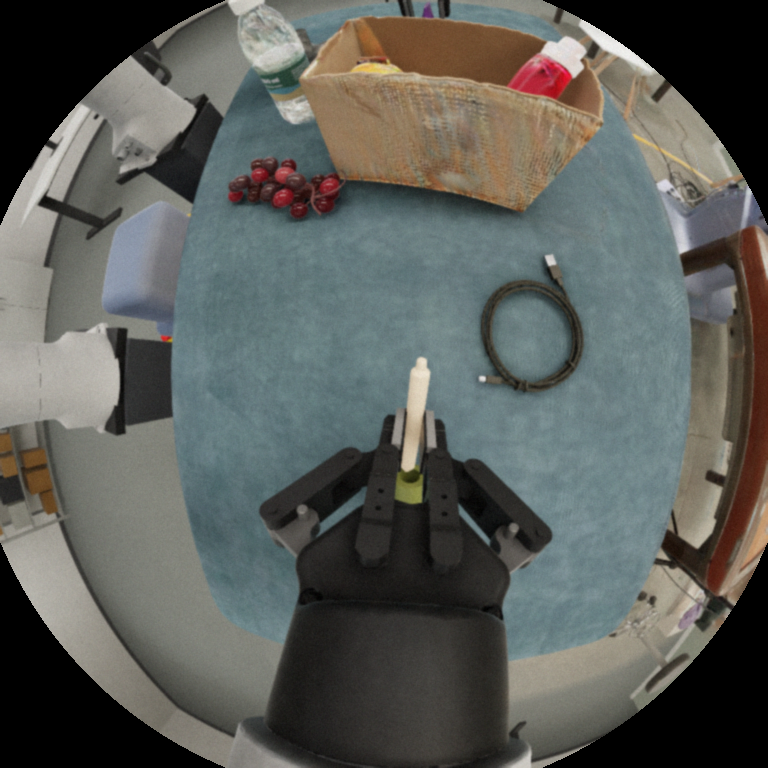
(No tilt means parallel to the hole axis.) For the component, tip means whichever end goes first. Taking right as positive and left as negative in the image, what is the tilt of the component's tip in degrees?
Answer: -4°
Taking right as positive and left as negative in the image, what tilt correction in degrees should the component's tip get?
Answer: 4°
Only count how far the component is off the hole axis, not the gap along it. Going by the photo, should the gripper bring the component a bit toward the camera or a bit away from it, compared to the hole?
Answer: A bit toward the camera, 4 mm.
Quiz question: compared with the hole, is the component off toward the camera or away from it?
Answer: Away from it
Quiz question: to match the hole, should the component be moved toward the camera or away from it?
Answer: Toward it
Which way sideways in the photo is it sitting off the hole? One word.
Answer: left
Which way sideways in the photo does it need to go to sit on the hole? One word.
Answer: right
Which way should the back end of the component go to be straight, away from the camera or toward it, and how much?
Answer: Away from the camera, 7 degrees.
